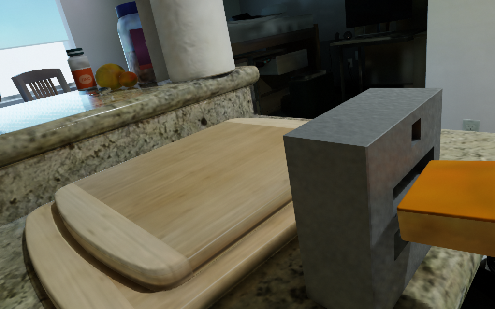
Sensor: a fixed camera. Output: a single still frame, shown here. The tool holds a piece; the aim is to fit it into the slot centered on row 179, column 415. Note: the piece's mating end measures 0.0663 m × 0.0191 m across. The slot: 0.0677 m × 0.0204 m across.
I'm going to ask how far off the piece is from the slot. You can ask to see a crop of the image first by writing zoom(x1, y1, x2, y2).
zoom(245, 59, 495, 309)
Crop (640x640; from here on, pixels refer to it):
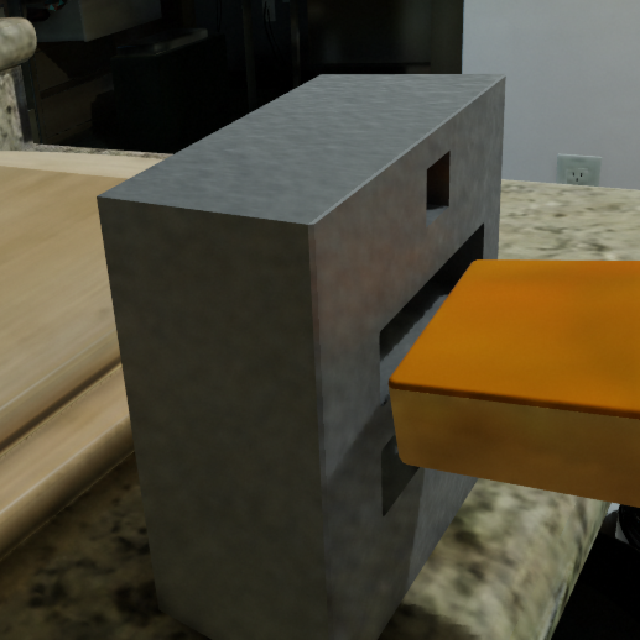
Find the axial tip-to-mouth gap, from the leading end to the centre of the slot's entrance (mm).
8.5
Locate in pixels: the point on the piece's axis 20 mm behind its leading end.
[542, 358]
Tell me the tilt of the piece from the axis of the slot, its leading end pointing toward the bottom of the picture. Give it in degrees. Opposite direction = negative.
9
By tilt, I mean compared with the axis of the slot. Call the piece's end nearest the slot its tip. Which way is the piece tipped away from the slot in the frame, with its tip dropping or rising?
dropping
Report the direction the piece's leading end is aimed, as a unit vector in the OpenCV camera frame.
[-0.71, 0.00, 0.70]
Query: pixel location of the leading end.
[437, 350]
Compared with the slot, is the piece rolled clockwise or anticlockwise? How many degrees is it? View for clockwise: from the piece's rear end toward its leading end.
2° clockwise
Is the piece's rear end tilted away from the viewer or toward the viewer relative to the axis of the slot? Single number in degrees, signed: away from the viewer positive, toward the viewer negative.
0
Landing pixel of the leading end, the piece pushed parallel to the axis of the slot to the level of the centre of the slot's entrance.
[398, 341]
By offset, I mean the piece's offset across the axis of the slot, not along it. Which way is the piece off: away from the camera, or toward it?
toward
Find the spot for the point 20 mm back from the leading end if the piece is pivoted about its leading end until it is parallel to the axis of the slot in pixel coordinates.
[540, 373]
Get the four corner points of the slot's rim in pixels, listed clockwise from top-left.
[484, 221], [482, 288], [380, 409], [379, 332]
